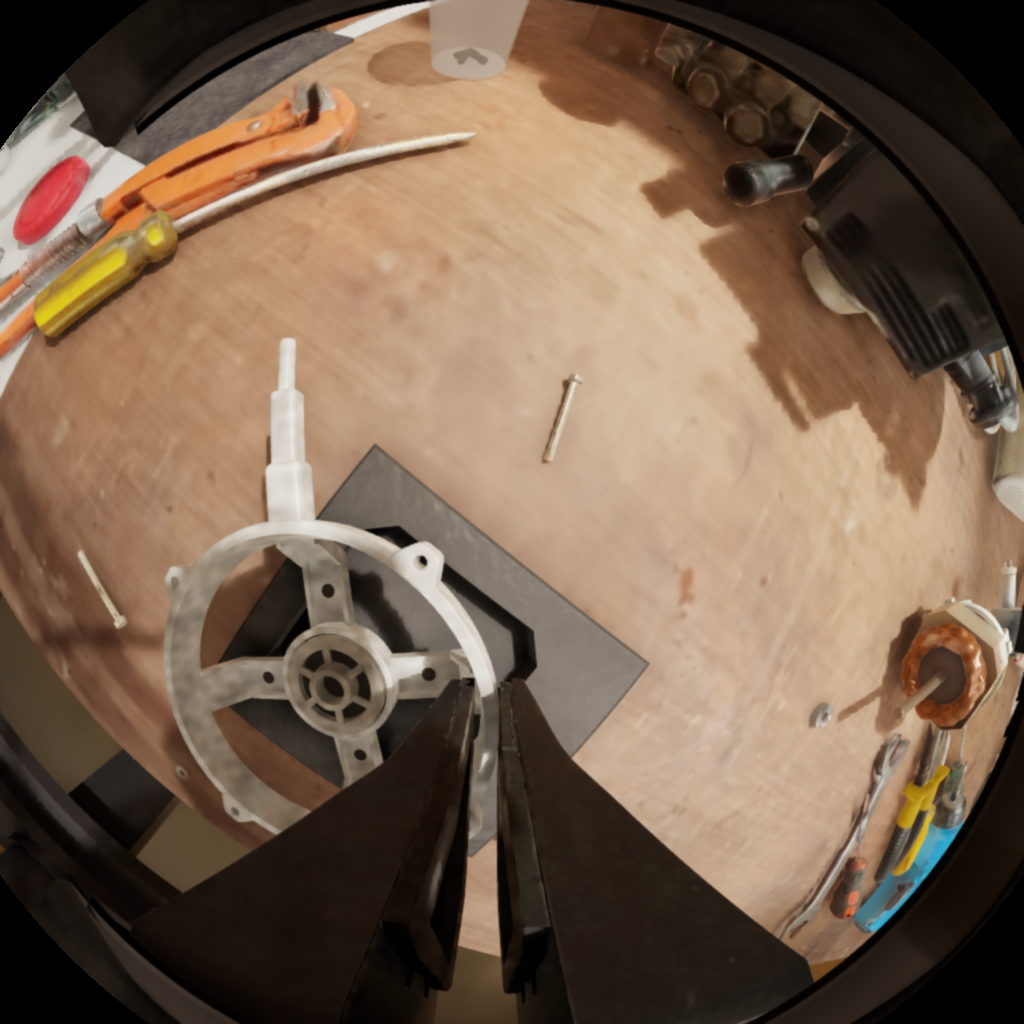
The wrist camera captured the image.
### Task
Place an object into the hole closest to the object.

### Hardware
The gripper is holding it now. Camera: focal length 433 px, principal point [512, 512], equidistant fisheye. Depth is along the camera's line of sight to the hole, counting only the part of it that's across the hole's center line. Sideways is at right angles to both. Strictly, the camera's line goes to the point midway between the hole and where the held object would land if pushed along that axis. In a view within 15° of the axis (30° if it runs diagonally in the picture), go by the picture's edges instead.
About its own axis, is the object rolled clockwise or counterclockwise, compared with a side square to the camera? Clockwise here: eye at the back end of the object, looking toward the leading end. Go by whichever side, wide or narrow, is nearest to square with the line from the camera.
Counterclockwise

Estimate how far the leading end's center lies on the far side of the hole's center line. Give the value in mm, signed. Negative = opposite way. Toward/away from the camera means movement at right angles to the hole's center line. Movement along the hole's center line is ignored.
6

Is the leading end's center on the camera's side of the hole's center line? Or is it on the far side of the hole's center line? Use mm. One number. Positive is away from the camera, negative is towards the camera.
6

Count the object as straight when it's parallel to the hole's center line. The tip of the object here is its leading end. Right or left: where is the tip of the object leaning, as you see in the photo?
right

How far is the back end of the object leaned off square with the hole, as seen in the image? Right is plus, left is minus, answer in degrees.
-8°
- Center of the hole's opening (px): [398, 666]
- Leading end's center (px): [345, 675]
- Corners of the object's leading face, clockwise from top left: [324, 531], [488, 666], [374, 793], [231, 673]
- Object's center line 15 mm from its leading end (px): [326, 693]
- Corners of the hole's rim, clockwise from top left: [376, 507], [554, 645], [424, 793], [254, 674]
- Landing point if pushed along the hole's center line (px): [350, 666]
